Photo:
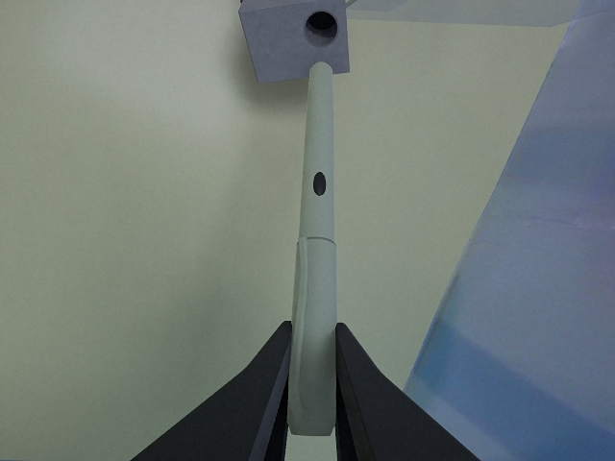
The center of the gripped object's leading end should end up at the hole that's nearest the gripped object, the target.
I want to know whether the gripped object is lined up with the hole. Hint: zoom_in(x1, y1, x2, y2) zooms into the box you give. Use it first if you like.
zoom_in(230, 0, 400, 170)
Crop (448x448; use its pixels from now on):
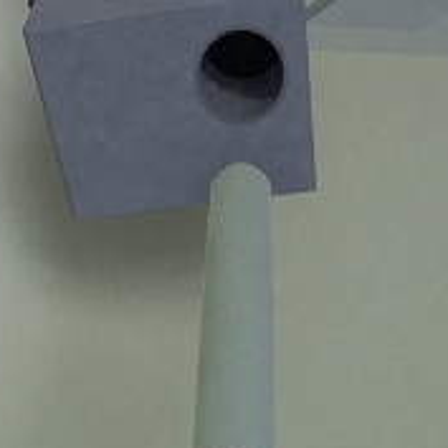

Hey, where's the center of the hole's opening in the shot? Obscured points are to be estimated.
(240, 76)

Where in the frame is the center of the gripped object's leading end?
(241, 182)

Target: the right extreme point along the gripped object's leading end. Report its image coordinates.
(269, 183)

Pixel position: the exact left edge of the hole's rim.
(198, 75)

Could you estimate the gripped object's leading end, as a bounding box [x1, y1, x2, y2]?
[213, 158, 269, 205]

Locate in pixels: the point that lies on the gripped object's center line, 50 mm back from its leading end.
(233, 425)

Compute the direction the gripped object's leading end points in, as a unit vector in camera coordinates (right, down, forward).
[0.04, -0.89, 0.45]

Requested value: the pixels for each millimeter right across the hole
5.5

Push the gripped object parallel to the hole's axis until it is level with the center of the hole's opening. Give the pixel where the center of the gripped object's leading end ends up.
(244, 109)

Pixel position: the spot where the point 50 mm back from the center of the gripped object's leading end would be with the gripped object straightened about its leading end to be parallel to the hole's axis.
(234, 366)

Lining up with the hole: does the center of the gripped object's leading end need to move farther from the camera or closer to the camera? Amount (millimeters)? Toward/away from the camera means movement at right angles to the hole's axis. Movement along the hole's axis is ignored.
closer, 5.7 mm

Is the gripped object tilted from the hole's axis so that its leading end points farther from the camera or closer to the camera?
closer

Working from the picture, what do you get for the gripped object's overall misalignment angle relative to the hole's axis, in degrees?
13°
